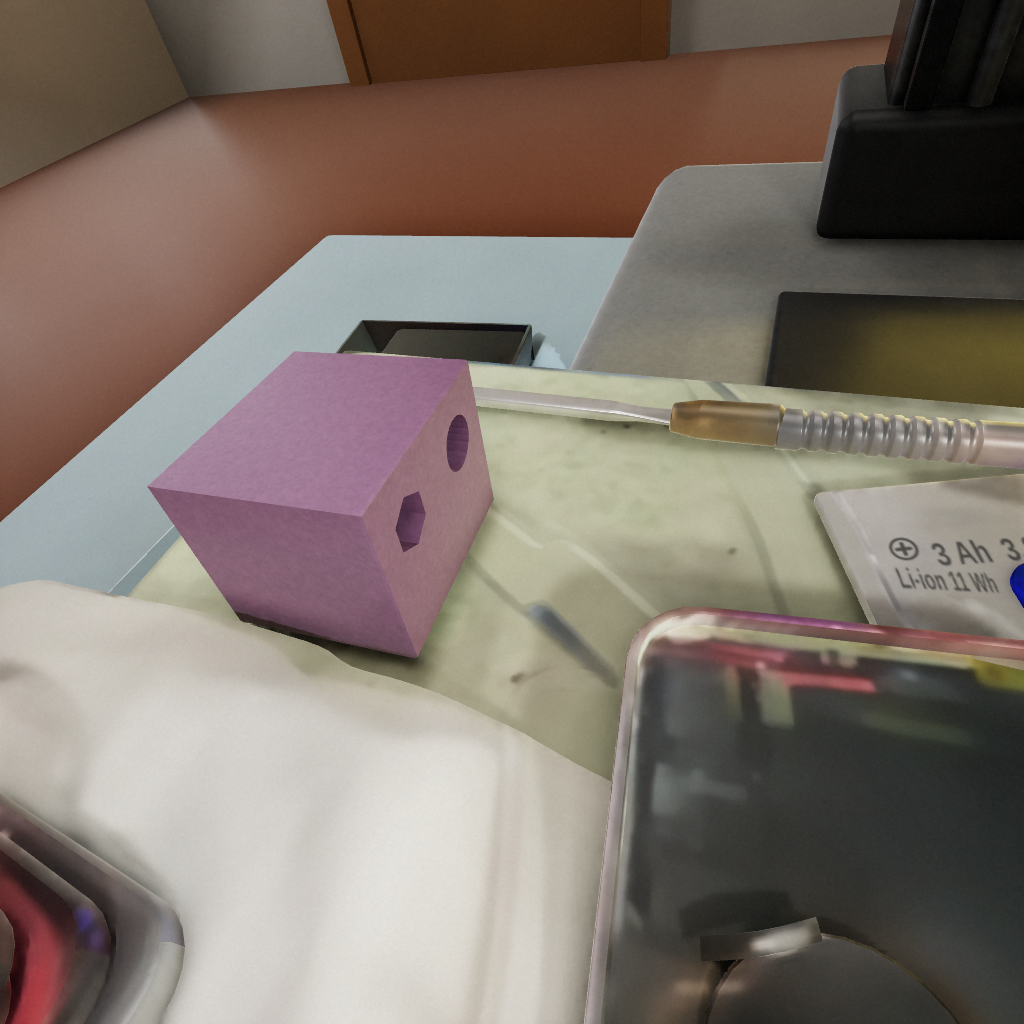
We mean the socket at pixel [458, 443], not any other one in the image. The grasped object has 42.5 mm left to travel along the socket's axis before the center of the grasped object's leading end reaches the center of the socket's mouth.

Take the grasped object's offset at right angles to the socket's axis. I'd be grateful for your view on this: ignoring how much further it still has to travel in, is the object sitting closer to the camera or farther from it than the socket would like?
farther
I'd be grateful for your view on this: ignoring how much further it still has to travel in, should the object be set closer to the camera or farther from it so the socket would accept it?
closer
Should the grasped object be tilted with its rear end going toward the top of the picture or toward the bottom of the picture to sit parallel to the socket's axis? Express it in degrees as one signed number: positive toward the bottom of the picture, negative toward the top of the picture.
0
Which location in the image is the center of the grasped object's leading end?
(671, 417)
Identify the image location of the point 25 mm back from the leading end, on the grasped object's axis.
(808, 426)
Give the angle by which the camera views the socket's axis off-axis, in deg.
67 degrees
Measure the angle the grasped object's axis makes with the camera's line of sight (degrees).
85 degrees
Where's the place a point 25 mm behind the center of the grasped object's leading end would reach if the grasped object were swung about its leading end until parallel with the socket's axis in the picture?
(807, 427)
